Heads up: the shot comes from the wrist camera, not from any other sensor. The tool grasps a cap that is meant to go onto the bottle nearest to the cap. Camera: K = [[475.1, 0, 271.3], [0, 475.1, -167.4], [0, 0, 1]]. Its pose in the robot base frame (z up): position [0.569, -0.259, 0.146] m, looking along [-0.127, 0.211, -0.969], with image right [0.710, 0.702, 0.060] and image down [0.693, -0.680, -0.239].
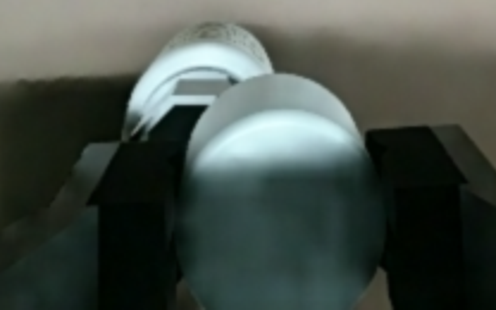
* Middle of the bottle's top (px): [194, 168]
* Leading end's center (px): [275, 165]
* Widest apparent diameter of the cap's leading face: 190 px
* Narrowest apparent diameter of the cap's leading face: 176 px
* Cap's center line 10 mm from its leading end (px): [279, 206]
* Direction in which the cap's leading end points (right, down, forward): [-0.06, 0.09, 0.99]
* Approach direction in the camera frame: [-0.06, 0.24, 0.97]
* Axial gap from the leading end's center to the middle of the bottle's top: 3 mm
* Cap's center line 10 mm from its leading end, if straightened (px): [279, 195]
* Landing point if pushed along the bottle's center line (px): [274, 157]
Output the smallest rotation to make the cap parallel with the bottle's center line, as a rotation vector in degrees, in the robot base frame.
[-6, -6, 0]
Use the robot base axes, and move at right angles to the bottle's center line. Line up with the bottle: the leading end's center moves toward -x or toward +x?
-x
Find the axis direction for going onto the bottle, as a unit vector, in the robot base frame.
[0.00, 0.00, -1.00]
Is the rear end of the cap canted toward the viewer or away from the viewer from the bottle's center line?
Away
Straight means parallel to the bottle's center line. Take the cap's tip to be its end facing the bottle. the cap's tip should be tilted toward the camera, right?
no
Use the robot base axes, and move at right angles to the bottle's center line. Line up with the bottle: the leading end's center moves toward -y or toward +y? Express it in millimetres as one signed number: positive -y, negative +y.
10
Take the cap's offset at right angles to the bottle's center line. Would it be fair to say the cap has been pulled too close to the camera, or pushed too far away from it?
pulled
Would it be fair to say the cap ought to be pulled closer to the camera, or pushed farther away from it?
pushed
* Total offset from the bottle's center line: 13 mm
